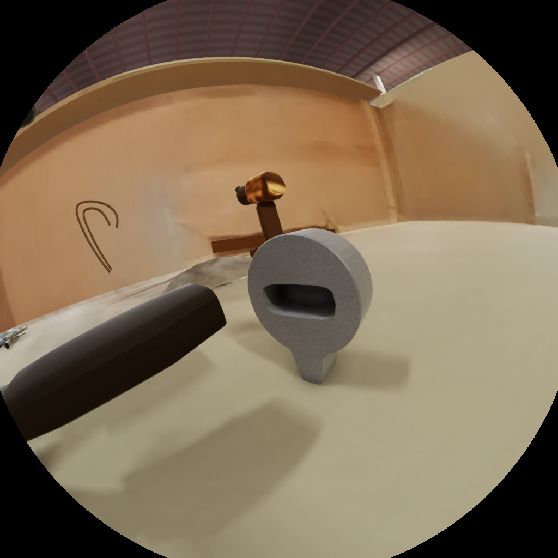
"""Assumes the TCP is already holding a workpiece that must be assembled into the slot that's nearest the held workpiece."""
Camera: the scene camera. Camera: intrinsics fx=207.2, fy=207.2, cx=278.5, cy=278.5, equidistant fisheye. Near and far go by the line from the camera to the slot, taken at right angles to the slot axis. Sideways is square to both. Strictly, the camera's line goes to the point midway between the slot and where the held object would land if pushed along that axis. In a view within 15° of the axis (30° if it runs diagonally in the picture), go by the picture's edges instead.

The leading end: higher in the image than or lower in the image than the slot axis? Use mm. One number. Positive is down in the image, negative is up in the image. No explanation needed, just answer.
-16.4

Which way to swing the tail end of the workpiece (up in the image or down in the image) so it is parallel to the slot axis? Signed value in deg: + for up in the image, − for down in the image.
1

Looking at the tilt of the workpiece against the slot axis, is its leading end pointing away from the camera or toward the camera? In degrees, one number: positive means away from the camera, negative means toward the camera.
-8

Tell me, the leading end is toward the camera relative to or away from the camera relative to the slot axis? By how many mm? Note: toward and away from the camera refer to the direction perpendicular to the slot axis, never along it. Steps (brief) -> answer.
Leading end at x=204, y=302, slot at x=295, y=301
Gap along the axis ≈ 29.5 mm
Pushed straight in, it lands at x=259, y=276
Its miss has a component of 19.0 px away from the camera
Scale that way ≈ 1.73 px/mm
Offset = 19.0 / 1.73 = 11.0 mm
=> Away, 11.0 mm
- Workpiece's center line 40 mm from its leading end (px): x=103, y=356
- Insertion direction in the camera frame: [0.59, -0.31, 0.75]
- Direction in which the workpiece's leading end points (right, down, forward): [0.66, -0.38, 0.65]
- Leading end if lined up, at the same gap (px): x=243, y=338
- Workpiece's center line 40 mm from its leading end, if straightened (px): x=98, y=353
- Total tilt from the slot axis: 8°
